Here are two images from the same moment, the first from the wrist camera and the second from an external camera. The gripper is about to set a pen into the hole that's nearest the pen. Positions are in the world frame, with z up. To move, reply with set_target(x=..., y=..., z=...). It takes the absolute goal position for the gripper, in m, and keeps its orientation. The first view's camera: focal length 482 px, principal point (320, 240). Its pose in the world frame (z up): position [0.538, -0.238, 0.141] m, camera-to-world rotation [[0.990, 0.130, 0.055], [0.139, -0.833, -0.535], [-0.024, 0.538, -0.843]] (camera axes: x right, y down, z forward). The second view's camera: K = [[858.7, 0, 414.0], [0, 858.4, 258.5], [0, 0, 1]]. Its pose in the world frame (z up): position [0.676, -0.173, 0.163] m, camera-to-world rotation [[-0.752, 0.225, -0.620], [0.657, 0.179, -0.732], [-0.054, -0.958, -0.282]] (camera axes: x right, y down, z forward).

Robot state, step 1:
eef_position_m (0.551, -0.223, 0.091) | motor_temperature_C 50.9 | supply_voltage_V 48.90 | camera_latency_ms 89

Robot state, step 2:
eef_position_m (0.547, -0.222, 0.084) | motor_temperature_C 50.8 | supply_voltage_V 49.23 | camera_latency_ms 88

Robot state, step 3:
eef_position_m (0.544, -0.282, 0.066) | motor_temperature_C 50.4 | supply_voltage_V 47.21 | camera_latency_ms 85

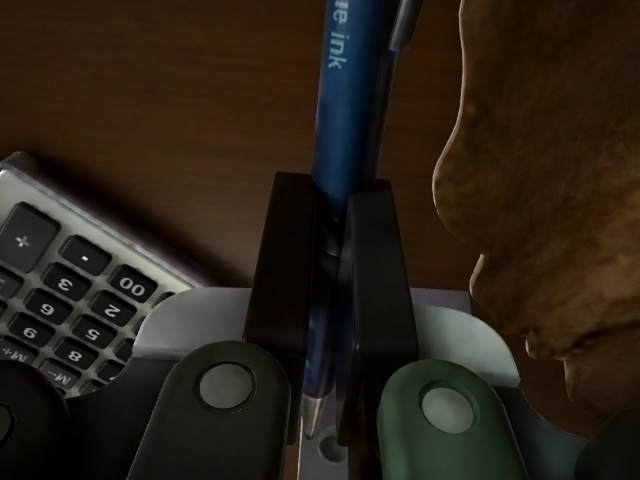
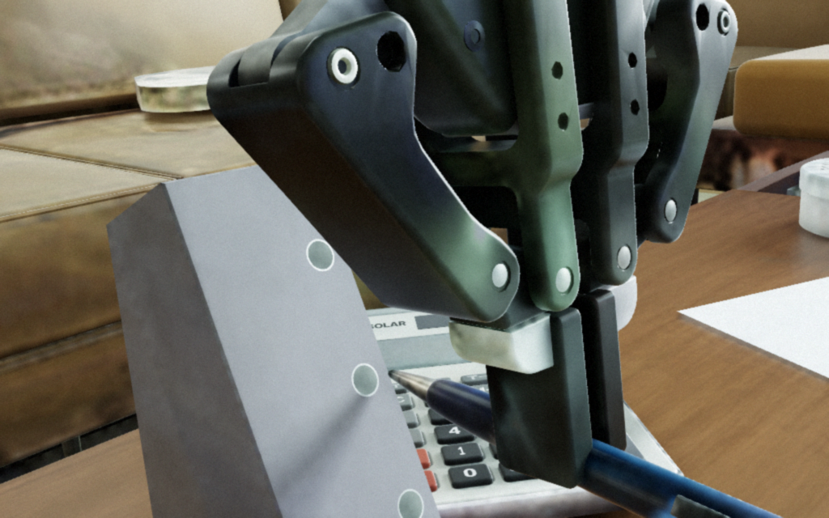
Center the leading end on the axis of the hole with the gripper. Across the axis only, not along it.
set_target(x=0.550, y=-0.282, z=0.067)
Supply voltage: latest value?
47.21 V
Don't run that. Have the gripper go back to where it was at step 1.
set_target(x=0.551, y=-0.223, z=0.091)
